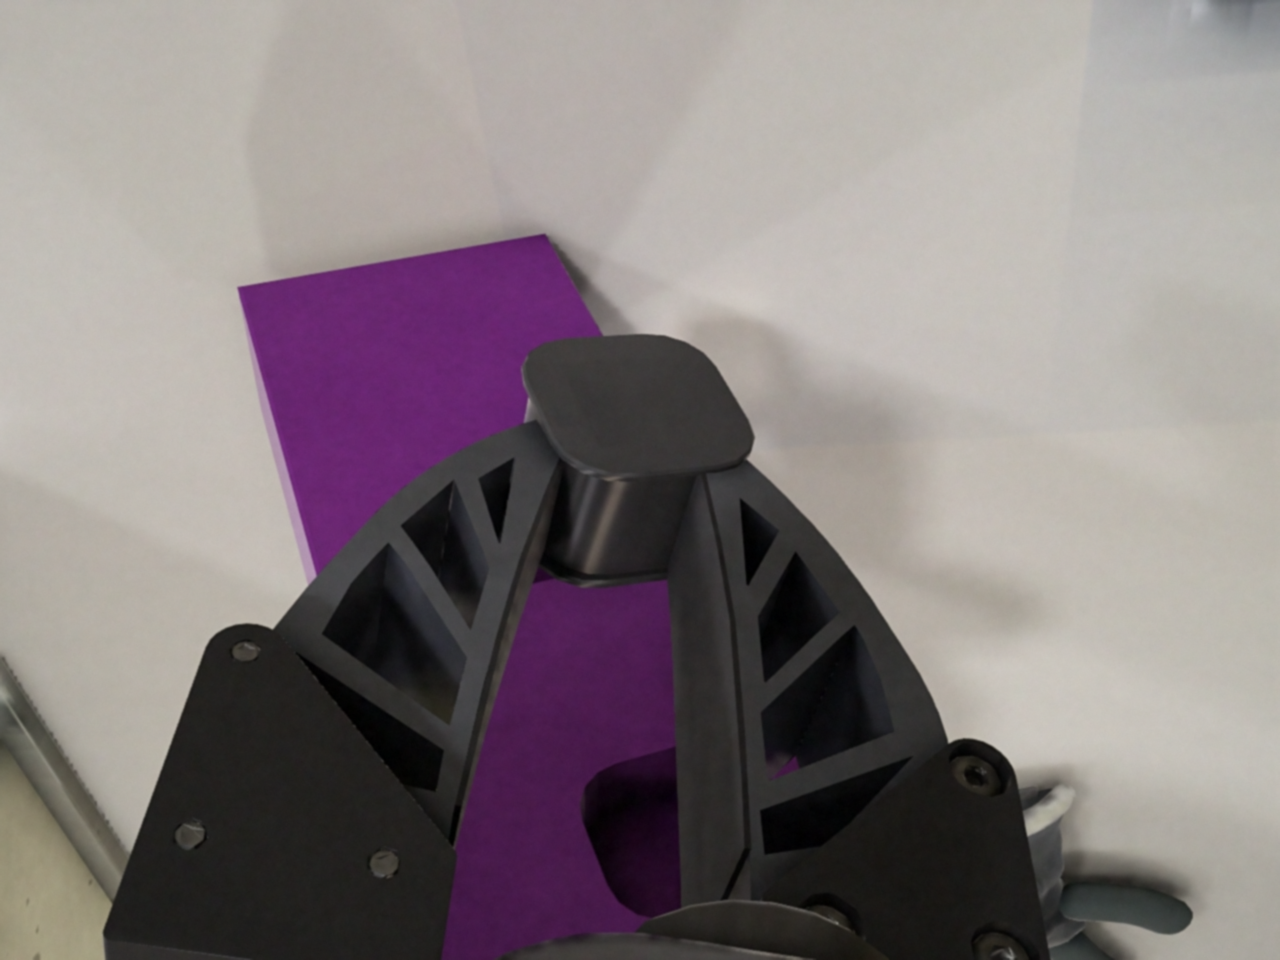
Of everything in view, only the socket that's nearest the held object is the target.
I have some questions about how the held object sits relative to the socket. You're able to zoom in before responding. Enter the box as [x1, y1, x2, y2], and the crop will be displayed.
[290, 200, 1050, 960]
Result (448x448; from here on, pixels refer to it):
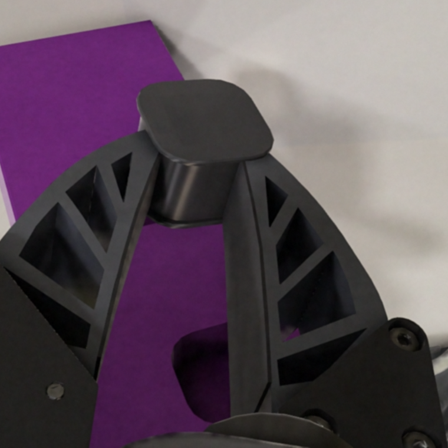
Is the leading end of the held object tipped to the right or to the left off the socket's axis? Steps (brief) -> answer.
Leading end at x=187, y=187
20 mm back along its center line: x=204, y=121
If it were straight, that would be at x=189, y=120
The difference has a component of 15.3 px to the right
At about 4.65 px/mm, that's 15.3 / 4.65 = 3.3 mm
Its tail end leans asin(3.3 / 20) = 9° that way, so its leading end points to the left
Final answer: Left
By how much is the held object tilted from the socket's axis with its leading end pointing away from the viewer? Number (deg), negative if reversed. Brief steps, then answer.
If it were straight, the held object would be seen about 45° from end-on
It's seen about 47° from end-on
Its tail end leans 47 - 45 = 2° away from the viewer, so its leading end points toward the viewer
Final answer: -2
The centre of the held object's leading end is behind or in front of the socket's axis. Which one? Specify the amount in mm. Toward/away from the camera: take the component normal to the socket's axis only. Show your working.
Leading end at x=187, y=187, socket at x=231, y=369
Gap along the axis ≈ 46.0 mm
Pushed straight in, it lands at x=184, y=309
Its miss has a component of 56.5 px away from the viewer
Scale that way ≈ 3.2 px/mm
Offset = 56.5 / 3.2 = 17.7 mm
Final answer: Behind, 17.7 mm
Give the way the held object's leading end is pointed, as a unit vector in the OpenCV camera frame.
[-0.20, 0.73, 0.65]
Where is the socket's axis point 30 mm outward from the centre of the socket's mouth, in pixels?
x=238, y=294
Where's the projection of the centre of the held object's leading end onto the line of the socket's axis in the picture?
x=242, y=248
